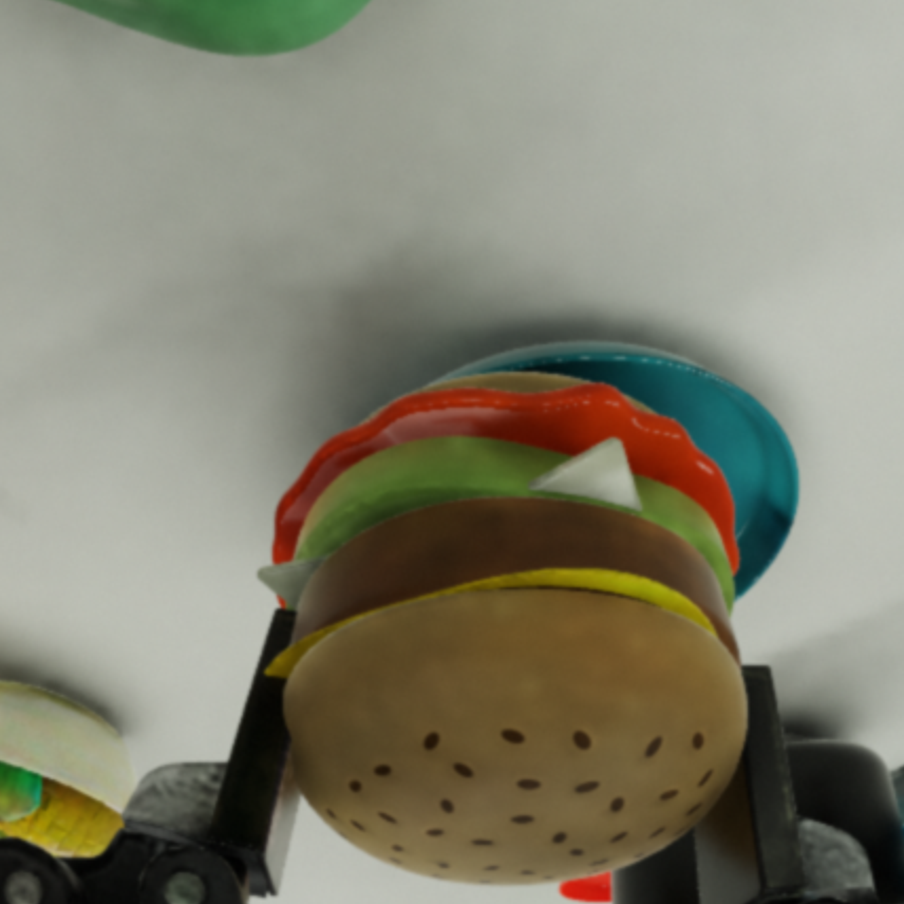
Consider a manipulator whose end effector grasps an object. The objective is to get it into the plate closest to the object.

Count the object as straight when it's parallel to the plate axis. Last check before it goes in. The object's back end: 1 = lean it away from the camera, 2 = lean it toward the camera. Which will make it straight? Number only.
1
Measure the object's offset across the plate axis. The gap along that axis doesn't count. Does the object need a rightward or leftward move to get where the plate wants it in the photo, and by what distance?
Rightward, 10.0 mm
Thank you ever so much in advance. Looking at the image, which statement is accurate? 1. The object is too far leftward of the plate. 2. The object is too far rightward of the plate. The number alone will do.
1
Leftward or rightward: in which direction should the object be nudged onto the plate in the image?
Rightward
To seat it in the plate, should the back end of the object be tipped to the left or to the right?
right
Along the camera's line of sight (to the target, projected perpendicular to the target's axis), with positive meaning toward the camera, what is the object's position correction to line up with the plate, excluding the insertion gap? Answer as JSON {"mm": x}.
{"mm": -18.8}
